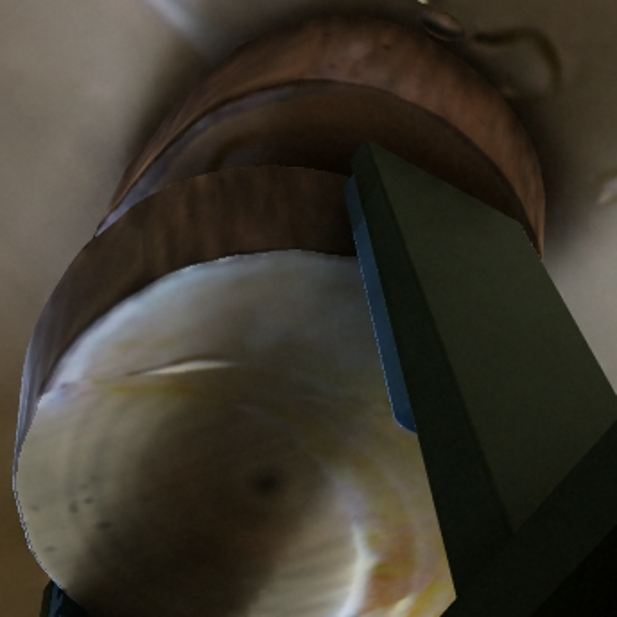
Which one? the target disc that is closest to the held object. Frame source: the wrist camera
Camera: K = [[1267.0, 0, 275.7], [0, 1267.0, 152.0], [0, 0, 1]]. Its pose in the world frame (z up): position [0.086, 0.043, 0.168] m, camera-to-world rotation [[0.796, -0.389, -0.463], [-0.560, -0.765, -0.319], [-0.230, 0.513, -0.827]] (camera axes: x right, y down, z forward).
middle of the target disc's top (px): [294, 279]
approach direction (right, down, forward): [0.23, -0.51, 0.83]
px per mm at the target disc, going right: 7.0
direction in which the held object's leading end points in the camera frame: [-0.04, -0.50, 0.86]
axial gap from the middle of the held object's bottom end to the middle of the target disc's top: 10.8 mm
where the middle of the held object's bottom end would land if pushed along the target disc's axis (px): [297, 339]
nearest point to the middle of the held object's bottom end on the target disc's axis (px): [277, 326]
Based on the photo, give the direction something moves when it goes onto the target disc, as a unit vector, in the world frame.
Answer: [0.00, 0.00, -1.00]
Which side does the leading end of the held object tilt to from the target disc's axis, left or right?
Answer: left
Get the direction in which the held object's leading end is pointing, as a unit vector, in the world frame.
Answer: [-0.23, 0.13, -0.96]
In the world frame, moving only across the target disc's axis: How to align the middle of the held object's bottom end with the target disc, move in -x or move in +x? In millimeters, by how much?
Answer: 6.0 mm +x
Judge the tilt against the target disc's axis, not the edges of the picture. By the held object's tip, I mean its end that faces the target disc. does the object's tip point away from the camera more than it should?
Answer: yes
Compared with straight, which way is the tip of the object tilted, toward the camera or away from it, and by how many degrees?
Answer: Away from the camera, 6°
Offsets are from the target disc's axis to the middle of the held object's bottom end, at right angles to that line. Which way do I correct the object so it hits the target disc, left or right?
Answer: left
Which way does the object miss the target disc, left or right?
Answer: right
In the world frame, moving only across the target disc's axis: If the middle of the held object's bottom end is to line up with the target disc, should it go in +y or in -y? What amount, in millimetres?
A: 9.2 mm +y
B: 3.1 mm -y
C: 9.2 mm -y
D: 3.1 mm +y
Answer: A
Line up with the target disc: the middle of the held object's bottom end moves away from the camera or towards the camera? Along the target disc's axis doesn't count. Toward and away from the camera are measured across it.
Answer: towards
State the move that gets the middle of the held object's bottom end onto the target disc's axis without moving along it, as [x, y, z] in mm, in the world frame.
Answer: [6.0, 9.2, 0.0]
